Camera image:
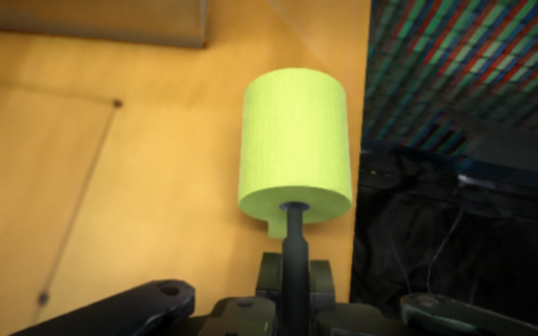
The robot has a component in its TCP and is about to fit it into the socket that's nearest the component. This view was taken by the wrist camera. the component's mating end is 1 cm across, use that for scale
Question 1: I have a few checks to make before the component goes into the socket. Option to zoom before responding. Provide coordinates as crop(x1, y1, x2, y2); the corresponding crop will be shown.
crop(220, 160, 360, 300)
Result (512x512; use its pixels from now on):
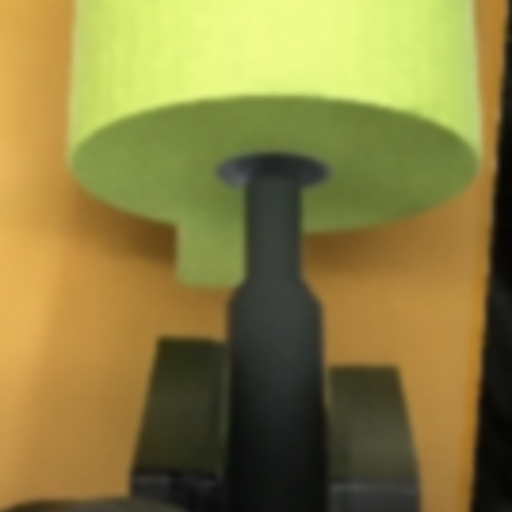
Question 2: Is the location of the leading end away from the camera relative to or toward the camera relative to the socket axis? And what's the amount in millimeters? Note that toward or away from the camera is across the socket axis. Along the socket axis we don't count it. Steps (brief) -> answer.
Leading end at [272, 187], socket at [273, 172]
Gap along the axis ≈ 2.3 mm
Pushed straight in, it lands at [272, 166]
Its miss has a component of 6.5 px toward the camera
Scale that way ≈ 3.21 px/mm
Offset = 6.5 / 3.21 = 2.0 mm
=> toward, 2.0 mm
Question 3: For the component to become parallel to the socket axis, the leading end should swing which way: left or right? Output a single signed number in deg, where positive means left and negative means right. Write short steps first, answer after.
Leading end at [272, 187]
30 mm back along its center line: [274, 481]
If it were straight, that would be at [273, 482]
The difference has a component of 0.6 px right
At about 10.4 px/mm, that's 0.6 / 10.4 = 0.1 mm
Its tail end leans asin(0.1 / 30) = 0° that way
=> 0
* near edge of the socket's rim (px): [273, 153]
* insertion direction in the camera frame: [0.02, -0.91, 0.42]
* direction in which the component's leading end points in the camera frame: [0.02, -0.90, 0.44]
